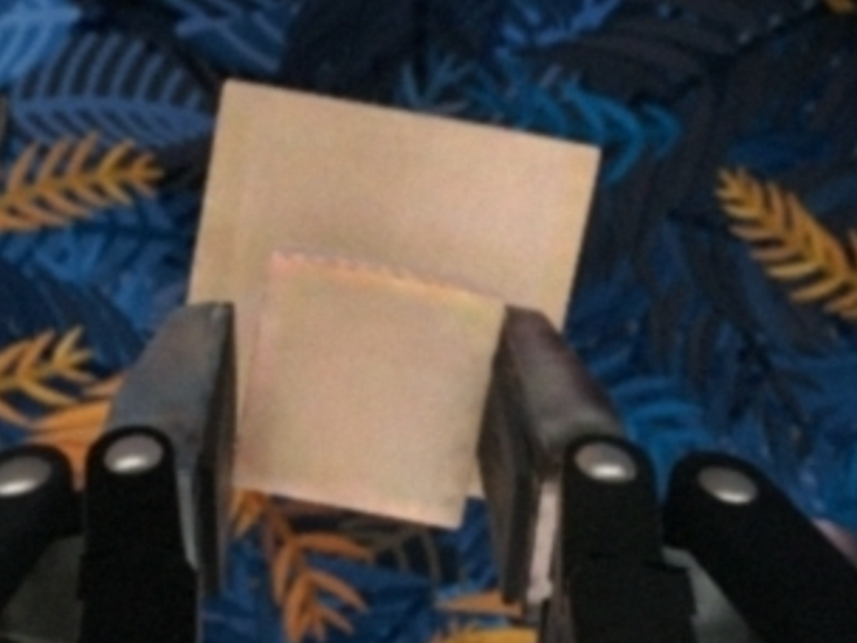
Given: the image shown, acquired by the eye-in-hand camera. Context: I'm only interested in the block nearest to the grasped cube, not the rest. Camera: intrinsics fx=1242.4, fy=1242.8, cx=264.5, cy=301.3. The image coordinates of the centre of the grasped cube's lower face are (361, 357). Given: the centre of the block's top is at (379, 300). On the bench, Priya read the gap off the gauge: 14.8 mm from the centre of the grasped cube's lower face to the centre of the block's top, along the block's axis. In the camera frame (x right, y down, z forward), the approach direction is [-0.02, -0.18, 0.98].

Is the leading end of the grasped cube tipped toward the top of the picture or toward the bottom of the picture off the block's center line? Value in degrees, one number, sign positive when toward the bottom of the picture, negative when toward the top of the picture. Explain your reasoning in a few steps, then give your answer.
Leading end at (361, 357)
20 mm back along its center line: (364, 380)
If it were straight, that would be at (376, 391)
The difference has a component of 11.1 px toward the top of the picture
At about 7.34 px/mm, that's 11.1 / 7.34 = 1.5 mm
Its tail end leans asin(1.5 / 20) = 4° that way, so its leading end points toward the bottom of the picture
So: 4

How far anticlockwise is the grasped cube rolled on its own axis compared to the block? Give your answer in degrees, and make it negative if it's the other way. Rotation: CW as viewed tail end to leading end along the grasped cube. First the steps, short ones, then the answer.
Across its leading end, its midline runs from (263, 338) to (460, 375)
Matched to the block, that would run from (262, 339) to (460, 375)
So it's rolled about 0°
So: 0

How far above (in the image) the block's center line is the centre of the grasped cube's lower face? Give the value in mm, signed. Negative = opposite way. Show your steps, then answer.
Leading end at (361, 357), block at (379, 300)
Gap along the axis ≈ 14.8 mm
Pushed straight on, it lands at (352, 336)
Its miss has a component of 35.4 px toward the bottom of the picture
Scale that way ≈ 6.15 px/mm
Offset = 35.4 / 6.15 = 5.8 mm
So: -5.8

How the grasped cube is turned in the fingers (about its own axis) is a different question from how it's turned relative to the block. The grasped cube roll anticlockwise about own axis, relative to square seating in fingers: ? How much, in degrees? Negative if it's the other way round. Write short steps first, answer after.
Across its leading end, its midline runs from (263, 338) to (460, 375)
Square in the fingers, that would run from (261, 355) to (462, 358)
So it's rolled about 10° clockwise
So: -10
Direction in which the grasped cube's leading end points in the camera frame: [0.06, -0.11, 0.99]
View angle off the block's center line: 12°
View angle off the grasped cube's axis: 9°
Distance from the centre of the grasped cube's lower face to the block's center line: 7.1 mm
